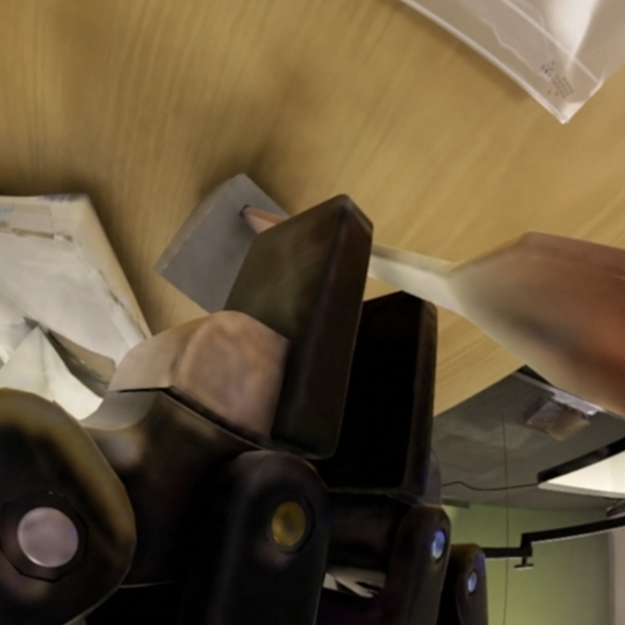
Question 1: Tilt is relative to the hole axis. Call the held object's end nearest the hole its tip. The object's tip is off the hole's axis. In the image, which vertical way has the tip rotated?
Up
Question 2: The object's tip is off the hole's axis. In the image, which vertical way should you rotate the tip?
Down
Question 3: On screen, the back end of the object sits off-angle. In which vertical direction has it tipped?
Down
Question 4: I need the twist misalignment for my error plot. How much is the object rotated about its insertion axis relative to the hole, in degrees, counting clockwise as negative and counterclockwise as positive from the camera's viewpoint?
-11°
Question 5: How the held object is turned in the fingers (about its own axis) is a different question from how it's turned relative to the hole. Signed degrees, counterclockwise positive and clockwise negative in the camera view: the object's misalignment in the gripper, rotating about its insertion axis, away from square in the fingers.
-10°
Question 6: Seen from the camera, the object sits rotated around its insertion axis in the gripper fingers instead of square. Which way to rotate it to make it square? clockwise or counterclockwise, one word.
counterclockwise
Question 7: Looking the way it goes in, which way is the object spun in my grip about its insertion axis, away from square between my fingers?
Clockwise
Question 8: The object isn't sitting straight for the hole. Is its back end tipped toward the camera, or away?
Toward
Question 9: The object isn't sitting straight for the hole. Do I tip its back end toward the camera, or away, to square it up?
Away
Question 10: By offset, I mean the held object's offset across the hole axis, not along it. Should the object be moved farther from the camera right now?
Yes
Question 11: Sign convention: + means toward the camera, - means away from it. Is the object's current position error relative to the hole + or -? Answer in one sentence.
The error is +.
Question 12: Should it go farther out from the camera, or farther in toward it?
Farther out from the camera, 2 mm.
